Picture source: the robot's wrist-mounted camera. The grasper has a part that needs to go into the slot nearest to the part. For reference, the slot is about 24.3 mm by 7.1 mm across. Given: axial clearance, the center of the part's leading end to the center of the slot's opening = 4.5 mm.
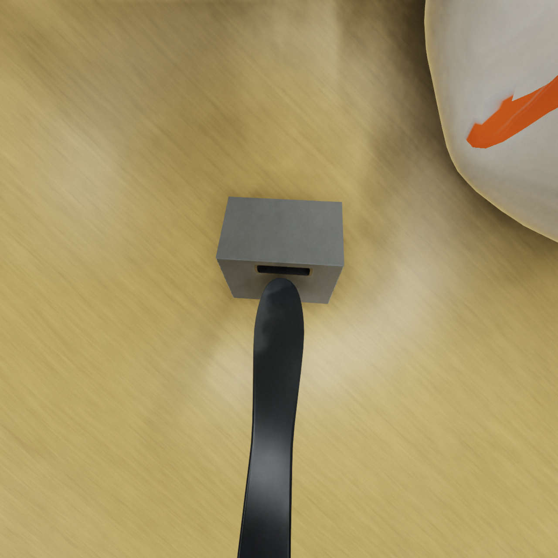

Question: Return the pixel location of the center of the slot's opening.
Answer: x=283, y=270
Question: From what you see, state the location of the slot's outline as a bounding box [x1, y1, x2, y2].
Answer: [256, 265, 310, 275]
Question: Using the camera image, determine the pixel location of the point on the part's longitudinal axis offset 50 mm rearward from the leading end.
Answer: x=274, y=398
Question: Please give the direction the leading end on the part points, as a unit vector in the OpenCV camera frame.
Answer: [0.06, -0.84, 0.55]
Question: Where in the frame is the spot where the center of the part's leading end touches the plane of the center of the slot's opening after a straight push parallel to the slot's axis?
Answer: x=282, y=269
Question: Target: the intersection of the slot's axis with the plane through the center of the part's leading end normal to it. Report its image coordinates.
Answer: x=282, y=279
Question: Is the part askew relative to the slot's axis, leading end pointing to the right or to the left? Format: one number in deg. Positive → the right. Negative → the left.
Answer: -1
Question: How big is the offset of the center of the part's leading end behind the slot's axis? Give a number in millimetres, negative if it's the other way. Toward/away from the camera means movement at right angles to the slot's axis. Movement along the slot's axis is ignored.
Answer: -0.5
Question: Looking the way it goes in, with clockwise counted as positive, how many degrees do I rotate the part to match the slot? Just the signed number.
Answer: -7
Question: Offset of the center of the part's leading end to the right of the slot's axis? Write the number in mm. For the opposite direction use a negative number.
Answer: -0.3
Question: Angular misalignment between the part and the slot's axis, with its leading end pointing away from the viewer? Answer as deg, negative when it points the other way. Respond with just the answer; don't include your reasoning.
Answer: 7
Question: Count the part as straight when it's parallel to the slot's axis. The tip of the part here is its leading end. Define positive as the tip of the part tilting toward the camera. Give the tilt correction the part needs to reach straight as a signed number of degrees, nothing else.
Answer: 7
